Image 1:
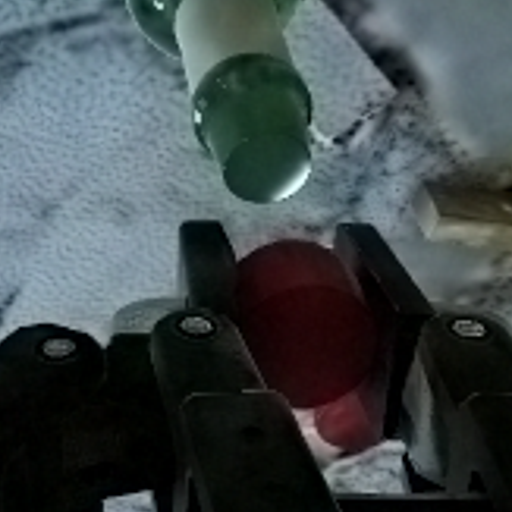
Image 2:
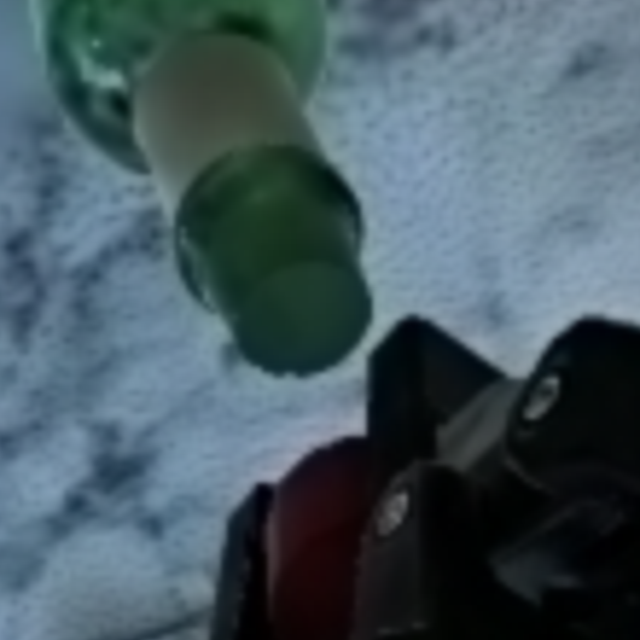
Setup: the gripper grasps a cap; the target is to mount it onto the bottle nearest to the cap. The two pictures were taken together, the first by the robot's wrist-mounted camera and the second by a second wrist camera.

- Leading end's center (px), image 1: (287, 299)
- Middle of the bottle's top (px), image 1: (267, 169)
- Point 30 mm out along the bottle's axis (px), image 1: (296, 276)
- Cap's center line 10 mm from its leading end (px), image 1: (297, 332)
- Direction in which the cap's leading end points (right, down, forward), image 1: [0.00, -0.43, 0.90]
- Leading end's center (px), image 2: (375, 520)
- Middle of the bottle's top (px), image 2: (304, 321)
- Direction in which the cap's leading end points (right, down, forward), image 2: [-0.11, -0.61, 0.79]
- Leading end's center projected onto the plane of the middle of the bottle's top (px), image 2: (300, 337)
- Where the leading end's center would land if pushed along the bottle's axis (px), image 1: (255, 173)
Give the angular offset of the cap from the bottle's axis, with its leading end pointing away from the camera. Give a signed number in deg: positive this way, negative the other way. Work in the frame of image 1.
13
